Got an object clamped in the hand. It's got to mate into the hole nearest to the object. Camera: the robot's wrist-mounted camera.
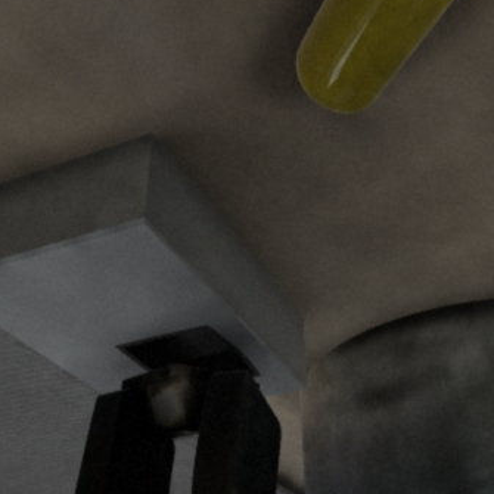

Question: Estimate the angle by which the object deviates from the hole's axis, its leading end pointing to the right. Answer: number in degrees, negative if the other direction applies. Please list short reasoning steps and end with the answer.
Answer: Leading end at [192, 381]
10 mm back along its center line: [190, 435]
If it were straight, that would be at [190, 432]
The difference has a component of 0.1 px to the left
At about 5.46 px/mm, that's 0.1 / 5.46 = 0.0 mm
Its rear end leans asin(0.0 / 10) = 0° that way
=> 0
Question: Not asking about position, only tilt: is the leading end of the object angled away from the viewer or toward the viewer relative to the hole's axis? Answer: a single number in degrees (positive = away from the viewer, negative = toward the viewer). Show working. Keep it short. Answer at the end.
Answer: If it were straight, the object would be seen about 66° from end-on
It's seen about 75° from end-on
Its rear end leans 75 - 66 = 9° away from the viewer, so its leading end points toward the viewer
=> -9
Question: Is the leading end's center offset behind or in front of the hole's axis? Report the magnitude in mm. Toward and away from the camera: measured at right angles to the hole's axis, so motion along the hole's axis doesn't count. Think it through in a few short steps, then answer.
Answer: Leading end at [192, 381], hole at [192, 361]
Gap along the axis ≈ 5.9 mm
Pushed straight in, it lands at [193, 353]
Its miss has a component of 7.8 px toward the viewer
Scale that way ≈ 2.23 px/mm
Offset = 7.8 / 2.23 = 3.5 mm
=> In front, 3.5 mm
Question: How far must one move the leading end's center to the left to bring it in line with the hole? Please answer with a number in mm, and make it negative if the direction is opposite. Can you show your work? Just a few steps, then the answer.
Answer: Leading end at [192, 381], hole at [192, 361]
Gap along the axis ≈ 5.9 mm
Pushed straight in, it lands at [193, 353]
Its miss has a component of 0.7 px to the right
Scale that way ≈ 5.08 px/mm
Offset = 0.7 / 5.08 = 0.1 mm
=> +0.1
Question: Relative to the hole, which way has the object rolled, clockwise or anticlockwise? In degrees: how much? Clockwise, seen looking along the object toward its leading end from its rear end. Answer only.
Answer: Anticlockwise, 22 degrees
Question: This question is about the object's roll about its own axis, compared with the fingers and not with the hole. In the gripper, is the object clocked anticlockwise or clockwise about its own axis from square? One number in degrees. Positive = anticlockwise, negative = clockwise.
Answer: +27
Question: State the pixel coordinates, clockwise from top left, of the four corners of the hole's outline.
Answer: [122, 347], [209, 327], [258, 374], [178, 389]
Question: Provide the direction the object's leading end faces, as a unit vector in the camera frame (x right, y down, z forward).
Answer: [0.01, -0.89, 0.45]
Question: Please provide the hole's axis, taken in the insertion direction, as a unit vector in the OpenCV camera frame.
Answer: [-0.01, -0.81, 0.59]
